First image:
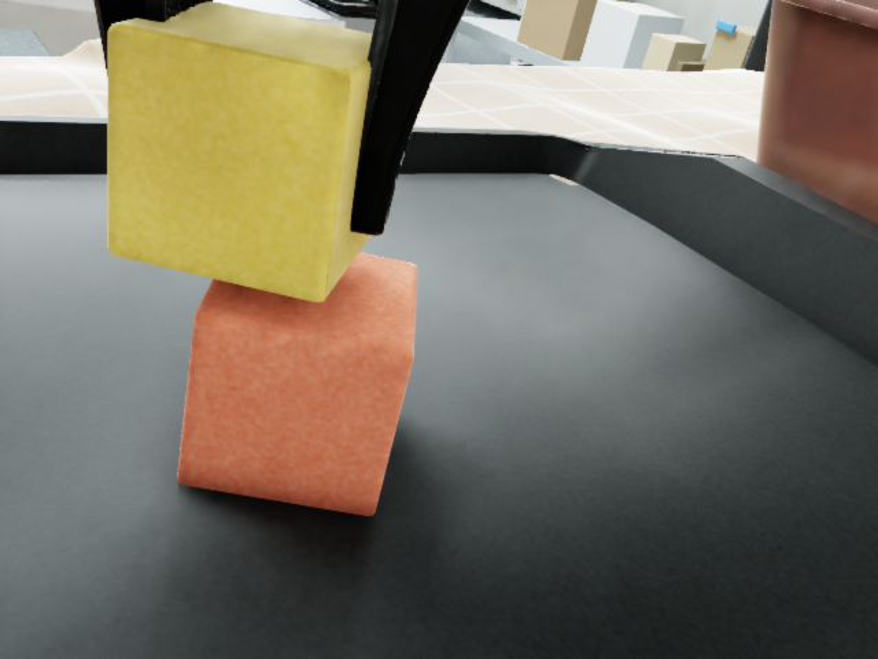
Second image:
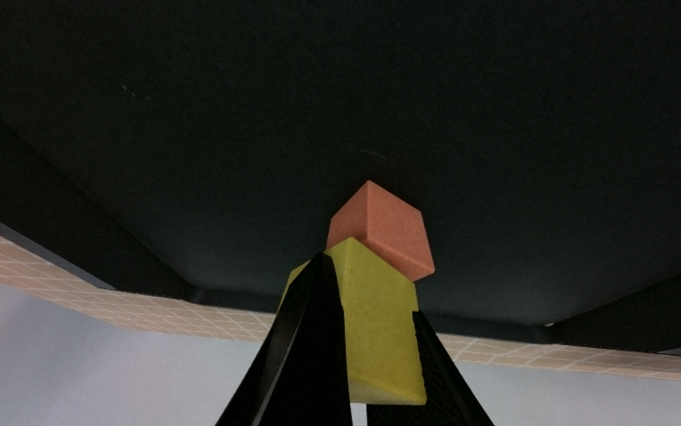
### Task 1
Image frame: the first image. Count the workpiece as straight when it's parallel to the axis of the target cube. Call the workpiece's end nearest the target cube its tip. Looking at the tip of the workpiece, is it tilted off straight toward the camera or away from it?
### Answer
Toward
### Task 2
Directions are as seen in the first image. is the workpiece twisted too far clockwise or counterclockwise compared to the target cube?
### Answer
clockwise
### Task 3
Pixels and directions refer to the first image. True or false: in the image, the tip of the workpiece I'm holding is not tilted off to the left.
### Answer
True
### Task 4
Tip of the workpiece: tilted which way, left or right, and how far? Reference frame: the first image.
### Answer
3° to the right
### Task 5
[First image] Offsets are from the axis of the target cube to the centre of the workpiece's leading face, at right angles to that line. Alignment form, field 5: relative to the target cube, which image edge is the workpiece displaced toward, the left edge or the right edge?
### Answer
Left edge
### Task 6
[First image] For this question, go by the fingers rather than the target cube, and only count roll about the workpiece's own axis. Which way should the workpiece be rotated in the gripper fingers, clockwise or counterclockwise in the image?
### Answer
Counterclockwise
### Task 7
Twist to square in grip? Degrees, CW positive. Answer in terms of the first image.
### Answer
-9°
